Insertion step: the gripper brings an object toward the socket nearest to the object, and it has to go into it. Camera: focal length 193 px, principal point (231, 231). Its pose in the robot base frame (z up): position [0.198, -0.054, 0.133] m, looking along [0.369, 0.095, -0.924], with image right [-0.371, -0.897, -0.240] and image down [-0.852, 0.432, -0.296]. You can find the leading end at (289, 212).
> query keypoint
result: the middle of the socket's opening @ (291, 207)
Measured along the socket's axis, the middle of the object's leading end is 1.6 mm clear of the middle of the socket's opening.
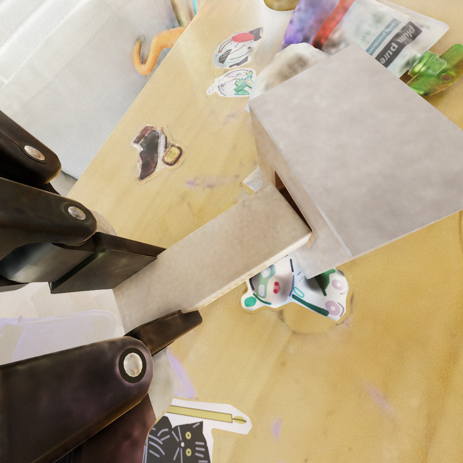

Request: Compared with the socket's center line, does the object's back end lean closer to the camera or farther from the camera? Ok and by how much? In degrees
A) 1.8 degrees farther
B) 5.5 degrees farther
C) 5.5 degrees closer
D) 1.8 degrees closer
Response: D

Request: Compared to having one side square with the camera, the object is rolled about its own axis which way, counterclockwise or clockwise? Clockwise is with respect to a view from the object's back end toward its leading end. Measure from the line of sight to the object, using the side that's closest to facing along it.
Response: counterclockwise

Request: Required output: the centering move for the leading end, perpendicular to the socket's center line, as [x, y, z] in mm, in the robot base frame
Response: [2.1, 0.0, -1.4]

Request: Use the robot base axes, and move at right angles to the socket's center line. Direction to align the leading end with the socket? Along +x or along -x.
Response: +x

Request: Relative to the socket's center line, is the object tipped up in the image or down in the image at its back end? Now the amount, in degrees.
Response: 7.1 degrees down

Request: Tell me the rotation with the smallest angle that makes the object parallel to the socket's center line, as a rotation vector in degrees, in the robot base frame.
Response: [1, 0, -7]

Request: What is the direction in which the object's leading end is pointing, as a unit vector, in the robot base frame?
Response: [0.13, -0.99, 0.01]
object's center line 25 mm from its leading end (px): (235, 246)
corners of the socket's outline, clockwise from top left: (274, 169), (312, 230), (306, 243), (275, 191)
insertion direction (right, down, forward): [0.90, -0.43, -0.09]
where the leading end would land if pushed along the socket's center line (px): (293, 210)
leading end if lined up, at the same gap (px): (287, 209)
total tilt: 7.3 degrees
